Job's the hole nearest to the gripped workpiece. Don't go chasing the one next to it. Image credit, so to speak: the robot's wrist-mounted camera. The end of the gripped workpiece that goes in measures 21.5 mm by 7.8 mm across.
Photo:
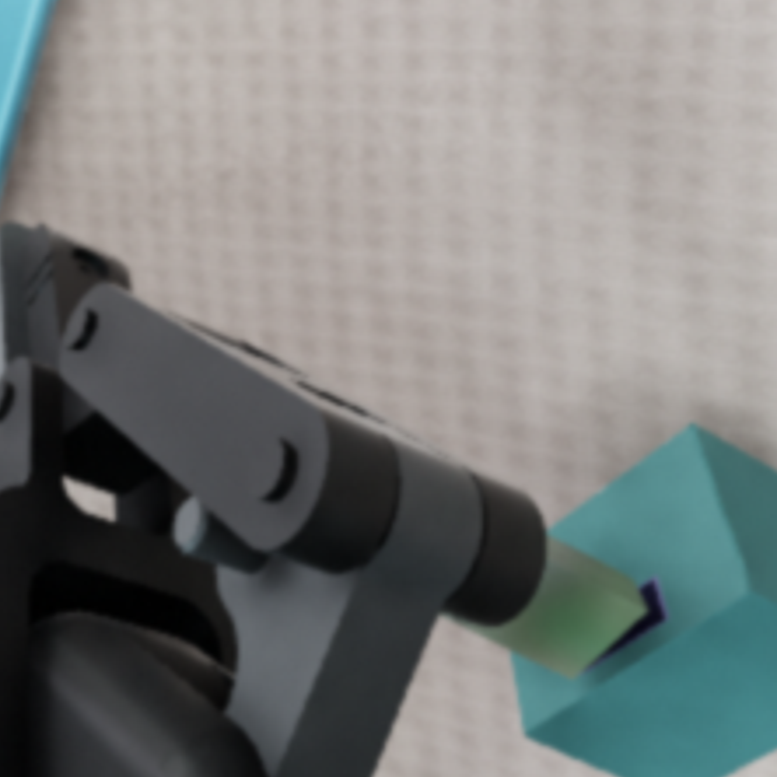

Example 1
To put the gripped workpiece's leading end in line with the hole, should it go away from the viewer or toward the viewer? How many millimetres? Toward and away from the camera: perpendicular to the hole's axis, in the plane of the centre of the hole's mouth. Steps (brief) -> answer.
Leading end at (603, 629), hole at (617, 625)
Gap along the axis ≈ 4.5 mm
Pushed straight in, it lands at (620, 637)
Its miss has a component of 6.2 px toward the viewer
Scale that way ≈ 3.8 px/mm
Offset = 6.2 / 3.8 = 1.6 mm
Final answer: Away, 1.6 mm

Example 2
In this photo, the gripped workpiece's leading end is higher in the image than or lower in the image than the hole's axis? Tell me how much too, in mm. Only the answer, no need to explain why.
Lower, 1.8 mm

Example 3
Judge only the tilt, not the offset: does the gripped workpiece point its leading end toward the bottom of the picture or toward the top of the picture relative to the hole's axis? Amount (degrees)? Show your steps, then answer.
Leading end at (603, 629)
10 mm back along its center line: (565, 610)
If it were straight, that would be at (564, 611)
The difference has a component of 0.6 px toward the top of the picture
At about 5.45 px/mm, that's 0.6 / 5.45 = 0.1 mm
Its tail end leans asin(0.1 / 10) = 1° that way, so its leading end points toward the bottom of the picture
Final answer: Down, 1°

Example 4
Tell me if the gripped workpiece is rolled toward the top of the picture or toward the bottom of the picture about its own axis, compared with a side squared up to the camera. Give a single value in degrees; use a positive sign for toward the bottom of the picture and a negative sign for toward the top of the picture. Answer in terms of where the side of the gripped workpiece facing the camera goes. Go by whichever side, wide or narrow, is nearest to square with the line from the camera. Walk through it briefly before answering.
Across its leading end, its midline runs from (567, 664) to (640, 594)
Square to the camera, that would run from (583, 684) to (623, 576)
So it's rolled about 34° toward the bottom of the picture
Final answer: +34

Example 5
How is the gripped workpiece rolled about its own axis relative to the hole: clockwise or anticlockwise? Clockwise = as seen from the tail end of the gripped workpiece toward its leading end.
Anticlockwise

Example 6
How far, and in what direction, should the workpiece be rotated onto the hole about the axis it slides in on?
11 degrees clockwise

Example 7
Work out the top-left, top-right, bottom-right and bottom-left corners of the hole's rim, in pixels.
(574, 632), (653, 579), (664, 619), (582, 671)

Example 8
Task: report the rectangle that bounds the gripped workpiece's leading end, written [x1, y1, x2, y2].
[561, 578, 648, 681]
